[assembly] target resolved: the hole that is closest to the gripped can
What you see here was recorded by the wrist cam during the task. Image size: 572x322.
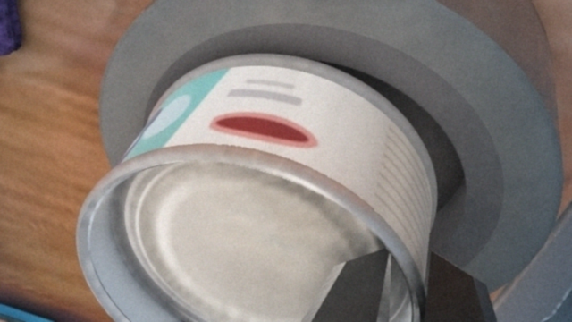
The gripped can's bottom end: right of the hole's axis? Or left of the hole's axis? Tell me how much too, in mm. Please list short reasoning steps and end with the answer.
Leading end at (285, 184), hole at (312, 185)
Gap along the axis ≈ 3.8 mm
Pushed straight in, it lands at (289, 172)
Its miss has a component of 25.5 px left
Scale that way ≈ 4.4 px/mm
Offset = 25.5 / 4.4 = 5.8 mm
Final answer: Left, 5.8 mm
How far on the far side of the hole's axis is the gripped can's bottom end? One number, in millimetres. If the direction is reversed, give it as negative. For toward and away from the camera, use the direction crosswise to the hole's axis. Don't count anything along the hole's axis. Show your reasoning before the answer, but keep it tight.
Leading end at (285, 184), hole at (312, 185)
Gap along the axis ≈ 3.8 mm
Pushed straight in, it lands at (289, 172)
Its miss has a component of 4.7 px towards the camera
Scale that way ≈ 3.08 px/mm
Offset = 4.7 / 3.08 = 1.5 mm
Final answer: -1.5
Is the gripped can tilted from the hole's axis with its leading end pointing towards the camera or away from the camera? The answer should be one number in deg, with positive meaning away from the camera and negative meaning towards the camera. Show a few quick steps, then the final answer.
Leading end at (285, 184)
30 mm back along its center line: (246, 286)
If it were straight, that would be at (245, 292)
The difference has a component of 5.8 px towards the camera
At about 3.0 px/mm, that's 5.8 / 3.0 = 1.9 mm
Its tail end leans asin(1.9 / 30) = 4° that way, so its leading end points away from the camera
Final answer: 4
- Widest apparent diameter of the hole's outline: 301 px
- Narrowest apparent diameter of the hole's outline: 211 px
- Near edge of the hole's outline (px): (355, 69)
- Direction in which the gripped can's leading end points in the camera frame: [0.24, -0.61, 0.76]
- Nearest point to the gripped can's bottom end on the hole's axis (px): (308, 197)
